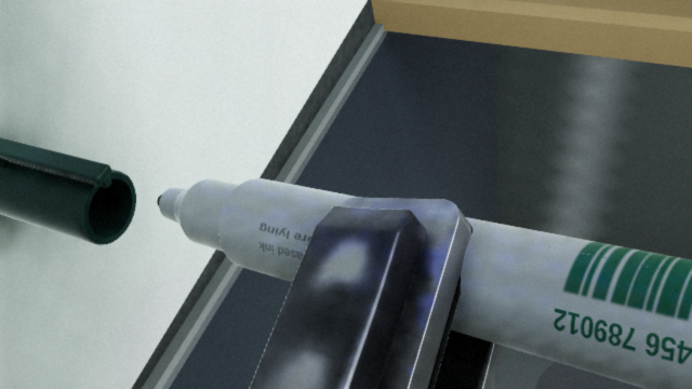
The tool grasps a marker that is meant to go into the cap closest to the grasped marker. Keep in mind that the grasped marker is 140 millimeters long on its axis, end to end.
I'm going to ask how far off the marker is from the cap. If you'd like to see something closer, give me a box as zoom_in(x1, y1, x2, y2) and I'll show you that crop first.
zoom_in(50, 100, 300, 350)
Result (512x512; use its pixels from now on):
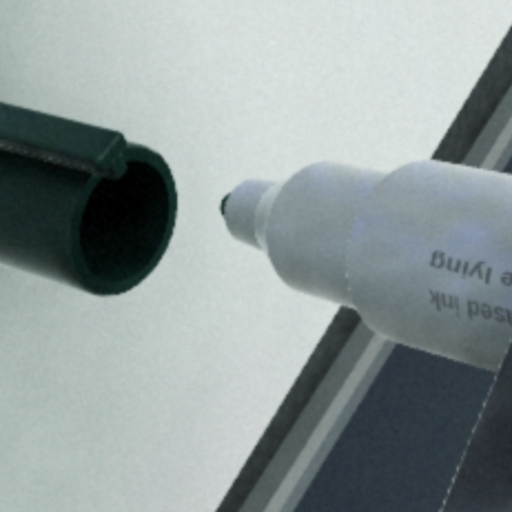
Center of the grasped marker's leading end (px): (228, 205)
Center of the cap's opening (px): (125, 221)
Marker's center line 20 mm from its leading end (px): (348, 234)
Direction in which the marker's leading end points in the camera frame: [-0.76, -0.14, 0.63]
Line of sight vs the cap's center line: 50°
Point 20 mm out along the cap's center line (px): (270, 261)
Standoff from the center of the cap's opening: 13.2 mm
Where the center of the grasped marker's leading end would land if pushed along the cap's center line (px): (133, 180)

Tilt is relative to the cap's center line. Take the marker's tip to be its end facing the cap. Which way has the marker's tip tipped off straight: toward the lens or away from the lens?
Away from the lens, by 16°.

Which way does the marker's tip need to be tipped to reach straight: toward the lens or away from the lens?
Toward the lens, by 16°.
